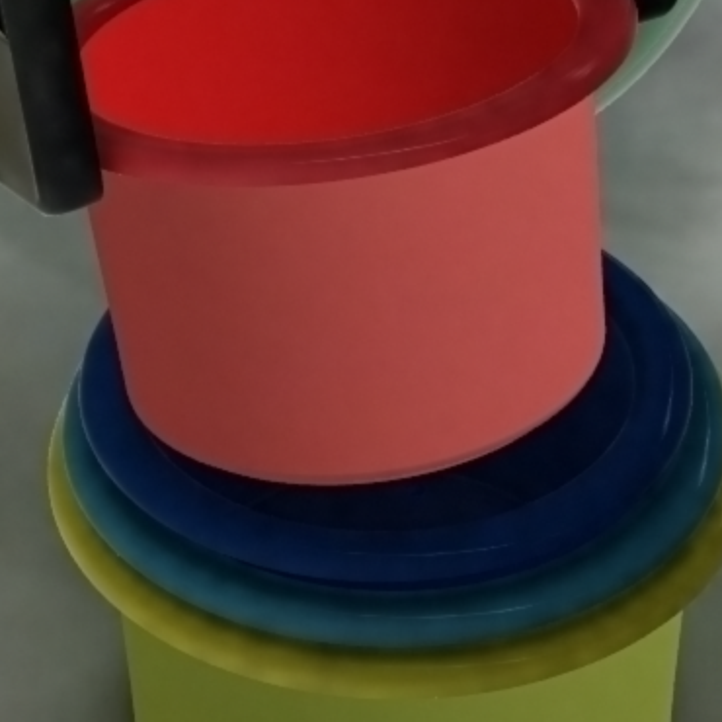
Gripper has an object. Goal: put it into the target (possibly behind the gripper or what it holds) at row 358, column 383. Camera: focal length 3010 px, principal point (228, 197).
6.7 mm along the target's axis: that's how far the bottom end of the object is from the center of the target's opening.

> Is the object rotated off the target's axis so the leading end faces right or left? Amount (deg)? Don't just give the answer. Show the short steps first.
Leading end at (366, 369)
30 mm back along its center line: (336, 137)
If it were straight, that would be at (362, 155)
The difference has a component of 26.4 px left
At about 8.96 px/mm, that's 26.4 / 8.96 = 2.9 mm
Its top leans asin(2.9 / 30) = 6° that way, so its leading end points right
Answer: 6° right
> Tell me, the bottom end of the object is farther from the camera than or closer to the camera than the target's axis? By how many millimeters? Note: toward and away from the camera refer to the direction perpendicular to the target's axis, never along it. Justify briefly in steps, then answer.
Leading end at (366, 369), target at (383, 358)
Gap along the axis ≈ 6.7 mm
Pushed straight in, it lands at (367, 414)
Its miss has a component of 55.3 px closer to the camera
Scale that way ≈ 5.19 px/mm
Offset = 55.3 / 5.19 = 10.7 mm
Answer: 10.7 mm closer
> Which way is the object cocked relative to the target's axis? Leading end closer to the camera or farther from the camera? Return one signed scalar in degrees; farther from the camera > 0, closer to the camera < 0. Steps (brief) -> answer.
If it were straight, the object would be seen about 52° from end-on
It's seen about 61° from end-on
Its top leans 61 - 52 = 9° farther from the camera, so its leading end points closer to the camera
Answer: -9
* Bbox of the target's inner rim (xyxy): [129, 213, 640, 526]
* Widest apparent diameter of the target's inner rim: 512 px
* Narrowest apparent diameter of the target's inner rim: 312 px
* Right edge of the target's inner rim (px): (643, 355)
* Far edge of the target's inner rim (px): (380, 211)
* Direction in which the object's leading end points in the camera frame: [0.13, 0.89, 0.43]
